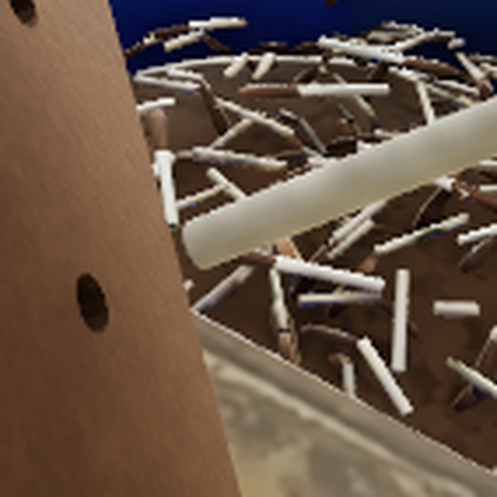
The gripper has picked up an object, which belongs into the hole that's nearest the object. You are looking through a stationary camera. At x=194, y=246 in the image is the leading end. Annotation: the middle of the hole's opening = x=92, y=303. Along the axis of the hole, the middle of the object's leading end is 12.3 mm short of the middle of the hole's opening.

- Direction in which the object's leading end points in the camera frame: [-0.88, 0.37, 0.28]
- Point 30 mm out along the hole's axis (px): x=384, y=199
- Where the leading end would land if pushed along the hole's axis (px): x=79, y=287
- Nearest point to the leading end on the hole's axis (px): x=205, y=263
